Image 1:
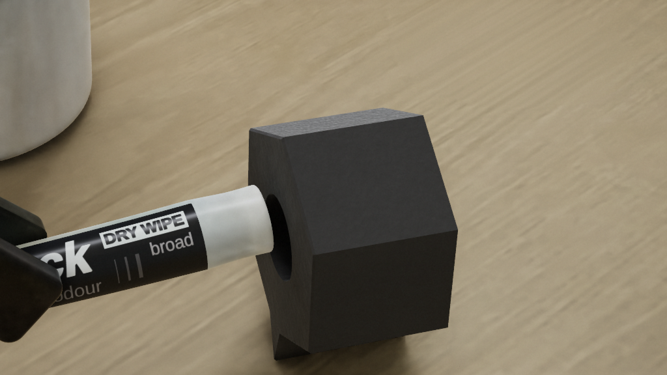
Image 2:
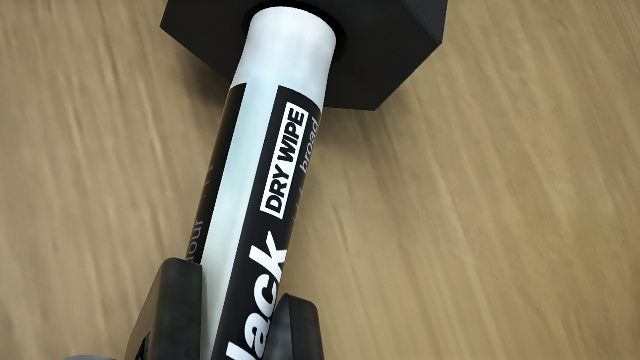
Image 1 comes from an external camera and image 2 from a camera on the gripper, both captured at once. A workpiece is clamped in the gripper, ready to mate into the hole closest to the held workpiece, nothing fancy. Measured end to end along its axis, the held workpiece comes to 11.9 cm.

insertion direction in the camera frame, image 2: [0.18, -0.88, 0.45]
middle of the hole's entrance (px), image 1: [277, 238]
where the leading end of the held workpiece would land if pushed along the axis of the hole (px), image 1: [276, 216]
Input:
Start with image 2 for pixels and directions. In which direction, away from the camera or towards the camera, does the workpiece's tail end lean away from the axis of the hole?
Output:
away
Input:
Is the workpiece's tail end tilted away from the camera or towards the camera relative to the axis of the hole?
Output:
away
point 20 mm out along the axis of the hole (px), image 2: [275, 111]
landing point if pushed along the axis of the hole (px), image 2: [297, 18]
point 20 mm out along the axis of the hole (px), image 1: [204, 251]
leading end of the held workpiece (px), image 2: [293, 31]
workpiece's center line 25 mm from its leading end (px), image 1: [170, 241]
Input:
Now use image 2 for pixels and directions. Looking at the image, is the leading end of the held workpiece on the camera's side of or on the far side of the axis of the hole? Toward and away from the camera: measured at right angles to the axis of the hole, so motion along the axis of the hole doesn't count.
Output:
camera's side
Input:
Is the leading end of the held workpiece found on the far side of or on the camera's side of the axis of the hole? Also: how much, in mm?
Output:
6.4 mm to the camera's side
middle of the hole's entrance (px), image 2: [294, 36]
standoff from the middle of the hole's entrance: 3.7 mm
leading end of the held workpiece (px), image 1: [263, 218]
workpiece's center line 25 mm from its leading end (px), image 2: [267, 136]
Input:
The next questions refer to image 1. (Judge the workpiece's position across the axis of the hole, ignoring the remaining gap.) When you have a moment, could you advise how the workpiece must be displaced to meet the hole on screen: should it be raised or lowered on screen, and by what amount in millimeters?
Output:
Lowered, 5.8 mm
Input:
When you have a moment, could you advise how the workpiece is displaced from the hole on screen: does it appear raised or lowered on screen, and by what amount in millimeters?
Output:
Raised, 5.8 mm
